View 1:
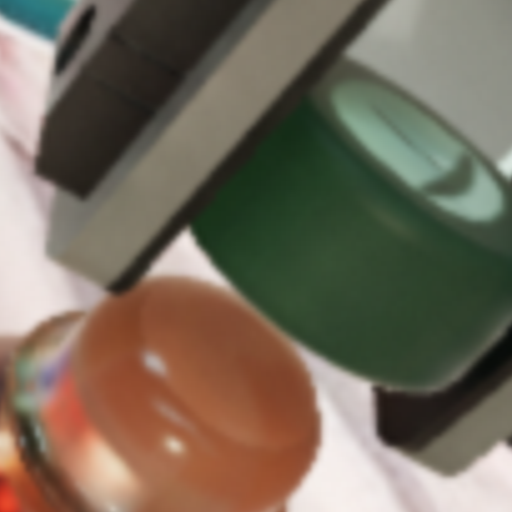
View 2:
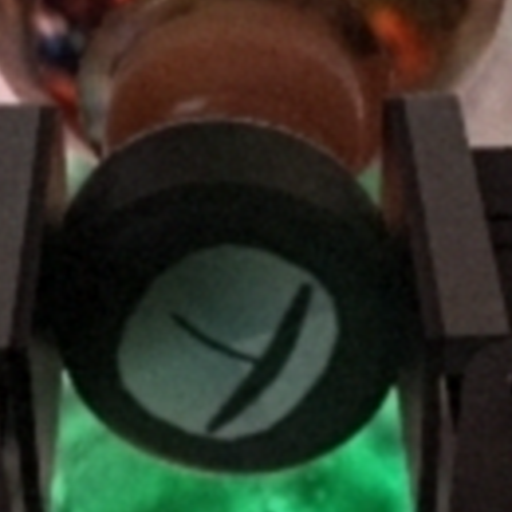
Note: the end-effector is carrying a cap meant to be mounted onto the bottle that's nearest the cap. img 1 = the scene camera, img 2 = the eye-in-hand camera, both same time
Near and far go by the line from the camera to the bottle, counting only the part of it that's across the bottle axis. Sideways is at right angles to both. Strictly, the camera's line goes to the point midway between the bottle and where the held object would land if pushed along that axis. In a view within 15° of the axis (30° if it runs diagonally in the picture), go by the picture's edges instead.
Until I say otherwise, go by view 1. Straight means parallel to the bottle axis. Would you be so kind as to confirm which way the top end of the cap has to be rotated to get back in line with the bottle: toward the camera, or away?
Toward

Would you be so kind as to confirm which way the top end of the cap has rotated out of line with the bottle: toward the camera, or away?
Away

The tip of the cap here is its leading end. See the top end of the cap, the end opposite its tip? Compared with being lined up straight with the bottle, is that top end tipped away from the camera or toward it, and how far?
Away from the camera, 8 degrees.
